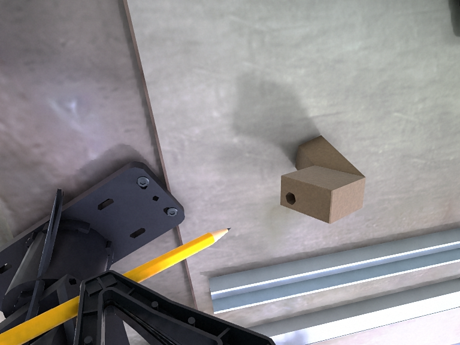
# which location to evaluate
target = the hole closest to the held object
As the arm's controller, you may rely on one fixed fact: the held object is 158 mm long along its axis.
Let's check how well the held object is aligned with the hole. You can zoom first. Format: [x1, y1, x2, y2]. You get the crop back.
[170, 140, 320, 290]
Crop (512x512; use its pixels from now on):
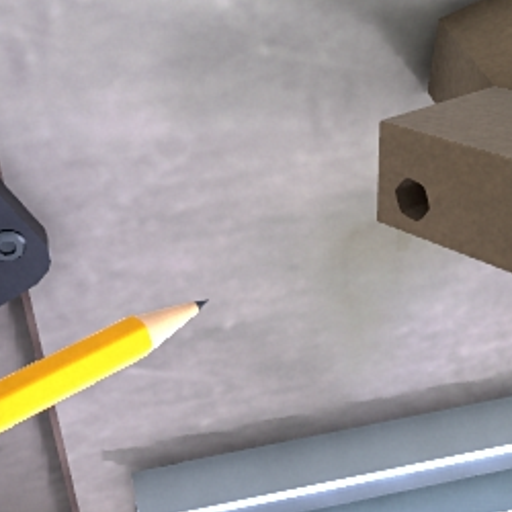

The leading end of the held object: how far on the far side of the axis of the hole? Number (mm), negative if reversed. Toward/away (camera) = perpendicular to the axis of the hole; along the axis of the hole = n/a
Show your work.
Leading end at (209, 299), hole at (412, 199)
Gap along the axis ≈ 51.4 mm
Pushed straight in, it lands at (405, 222)
Its miss has a component of 15.4 px further from the camera
Scale that way ≈ 3.56 px/mm
Offset = 15.4 / 3.56 = 4.3 mm
Final answer: 4.3

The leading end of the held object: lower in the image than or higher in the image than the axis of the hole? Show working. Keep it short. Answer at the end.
Leading end at (209, 299), hole at (412, 199)
Gap along the axis ≈ 51.4 mm
Pushed straight in, it lands at (405, 222)
Its miss has a component of 19.4 px toward the bottom of the picture
Scale that way ≈ 5.02 px/mm
Offset = 19.4 / 5.02 = 3.9 mm
Final answer: lower
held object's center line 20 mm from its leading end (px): (119, 345)
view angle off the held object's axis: 55°
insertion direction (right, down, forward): [0.78, -0.20, 0.60]
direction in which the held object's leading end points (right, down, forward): [0.73, -0.26, 0.63]
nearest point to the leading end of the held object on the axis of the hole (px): (214, 273)
